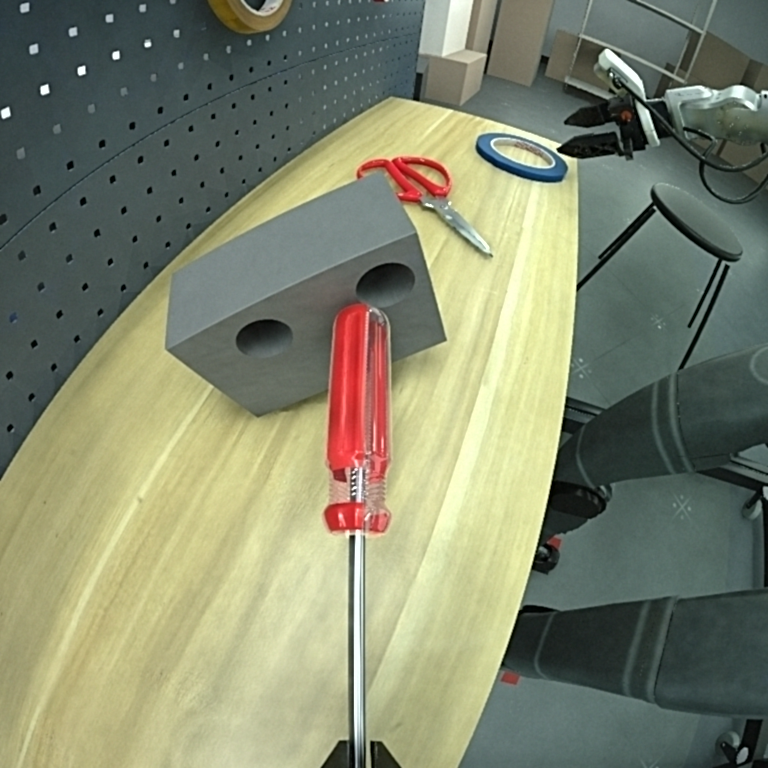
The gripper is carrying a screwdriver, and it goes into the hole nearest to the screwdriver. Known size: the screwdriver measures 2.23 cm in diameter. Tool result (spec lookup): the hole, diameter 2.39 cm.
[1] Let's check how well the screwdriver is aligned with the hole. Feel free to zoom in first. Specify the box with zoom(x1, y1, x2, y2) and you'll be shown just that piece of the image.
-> zoom(140, 180, 460, 500)
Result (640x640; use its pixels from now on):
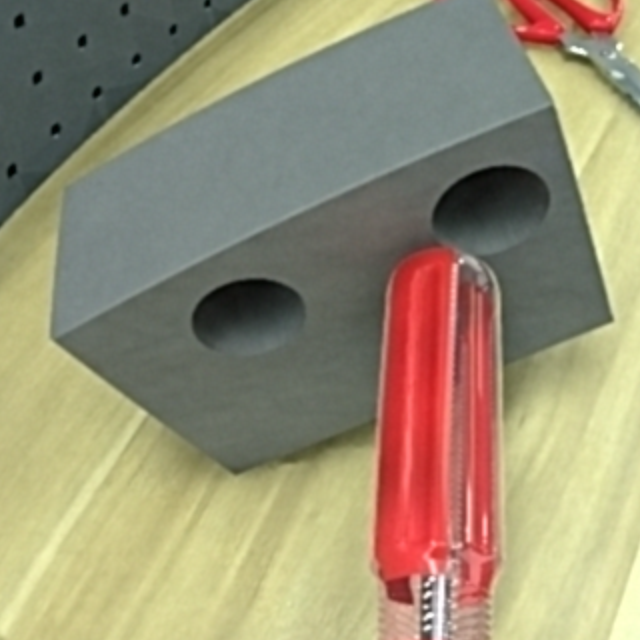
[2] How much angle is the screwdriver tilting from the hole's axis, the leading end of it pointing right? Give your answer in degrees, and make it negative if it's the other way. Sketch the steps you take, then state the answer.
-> Leading end at [443, 273]
50 mm back along its center line: [437, 502]
If it were straight, that would be at [516, 490]
The difference has a component of 78.0 px left
At about 5.89 px/mm, that's 78.0 / 5.89 = 13.2 mm
Its rear end leans asin(13.2 / 50) = 15° that way, so its leading end points right
So: 15
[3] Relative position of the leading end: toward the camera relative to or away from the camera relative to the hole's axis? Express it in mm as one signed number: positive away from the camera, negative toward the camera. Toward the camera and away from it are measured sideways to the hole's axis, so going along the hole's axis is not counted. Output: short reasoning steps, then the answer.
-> Leading end at [443, 273], hole at [491, 212]
Gap along the axis ≈ 1.9 mm
Pushed straight in, it lands at [441, 266]
Its miss has a component of 33.8 px away from the camera
Scale that way ≈ 3.35 px/mm
Offset = 33.8 / 3.35 = 10.1 mm
So: 10.1
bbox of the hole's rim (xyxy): [431, 164, 550, 255]
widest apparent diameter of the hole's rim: 124 px
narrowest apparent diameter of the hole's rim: 84 px
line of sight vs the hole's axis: 47°
